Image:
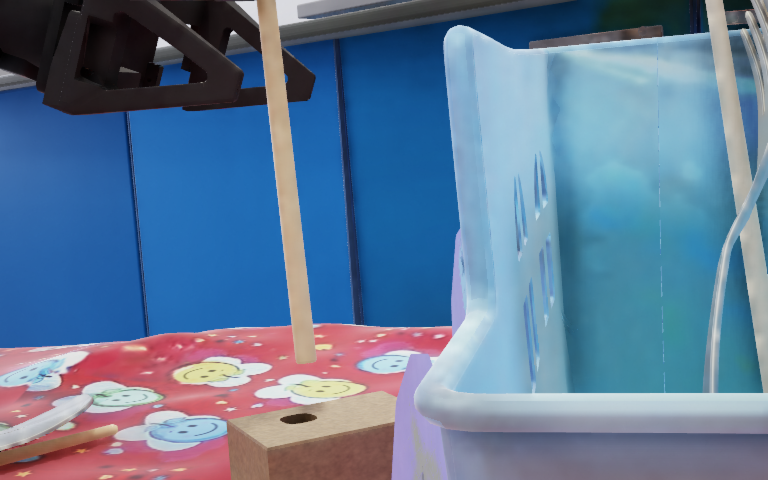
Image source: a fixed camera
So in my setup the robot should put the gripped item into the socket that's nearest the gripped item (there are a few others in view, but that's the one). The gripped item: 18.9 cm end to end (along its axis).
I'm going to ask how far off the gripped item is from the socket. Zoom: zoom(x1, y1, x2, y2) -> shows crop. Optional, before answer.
zoom(170, 200, 440, 470)
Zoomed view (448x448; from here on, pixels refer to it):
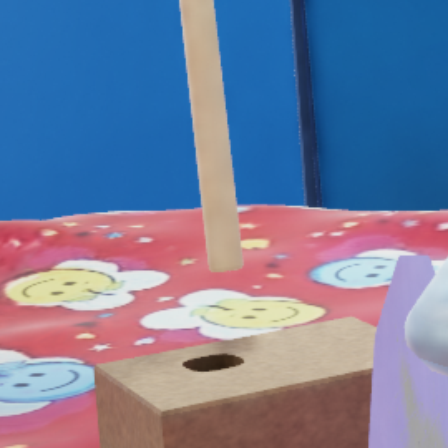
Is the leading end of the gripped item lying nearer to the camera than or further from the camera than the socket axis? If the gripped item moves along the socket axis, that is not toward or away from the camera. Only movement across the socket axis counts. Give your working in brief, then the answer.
Leading end at (226, 271), socket at (213, 362)
Gap along the axis ≈ 11.4 mm
Pushed straight in, it lands at (232, 349)
Its miss has a component of 11.5 px further from the camera
Scale that way ≈ 1.85 px/mm
Offset = 11.5 / 1.85 = 6.2 mm
So: further
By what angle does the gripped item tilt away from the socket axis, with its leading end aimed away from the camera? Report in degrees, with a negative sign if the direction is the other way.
-13
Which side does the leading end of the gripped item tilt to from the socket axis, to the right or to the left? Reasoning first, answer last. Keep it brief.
Leading end at (226, 271)
30 mm back along its center line: (203, 63)
If it were straight, that would be at (210, 62)
The difference has a component of 6.8 px to the left
At about 7.04 px/mm, that's 6.8 / 7.04 = 1.0 mm
Its rear end leans asin(1.0 / 30) = 2° that way, so its leading end points to the right
So: right
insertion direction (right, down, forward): [0.07, 0.99, 0.10]
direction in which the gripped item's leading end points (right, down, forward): [0.12, 0.99, -0.11]
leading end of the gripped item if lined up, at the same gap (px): (207, 282)
